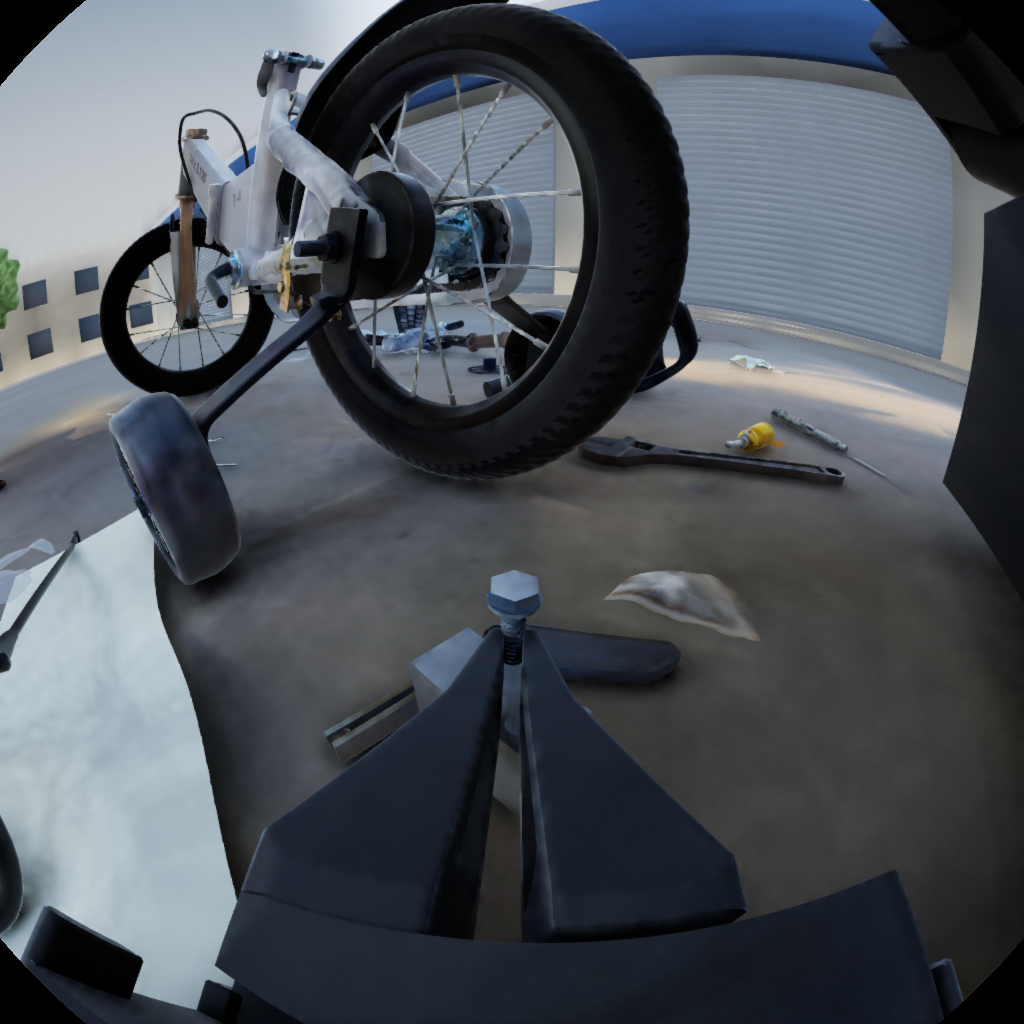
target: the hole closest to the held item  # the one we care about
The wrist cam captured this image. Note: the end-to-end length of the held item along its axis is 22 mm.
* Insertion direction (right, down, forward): [0.00, 0.89, 0.46]
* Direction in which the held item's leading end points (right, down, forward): [-0.02, 0.89, 0.45]
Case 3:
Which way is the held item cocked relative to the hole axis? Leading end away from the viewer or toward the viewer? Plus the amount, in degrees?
0.7° toward
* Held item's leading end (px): (512, 657)
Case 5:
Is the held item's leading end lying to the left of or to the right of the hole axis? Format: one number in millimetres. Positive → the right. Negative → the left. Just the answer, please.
-1.6
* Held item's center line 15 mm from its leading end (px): (513, 609)
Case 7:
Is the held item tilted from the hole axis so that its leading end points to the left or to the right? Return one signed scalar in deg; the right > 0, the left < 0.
-0.8
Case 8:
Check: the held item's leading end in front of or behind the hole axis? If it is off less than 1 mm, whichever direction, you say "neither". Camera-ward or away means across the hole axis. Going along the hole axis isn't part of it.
Behind
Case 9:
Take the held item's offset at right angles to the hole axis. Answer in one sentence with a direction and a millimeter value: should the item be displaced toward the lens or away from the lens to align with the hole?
It should be displaced 8.1 mm toward the lens.
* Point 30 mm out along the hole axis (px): (519, 640)
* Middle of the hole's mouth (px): (518, 724)
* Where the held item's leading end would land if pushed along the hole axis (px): (512, 700)
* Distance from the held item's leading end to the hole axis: 8.3 mm
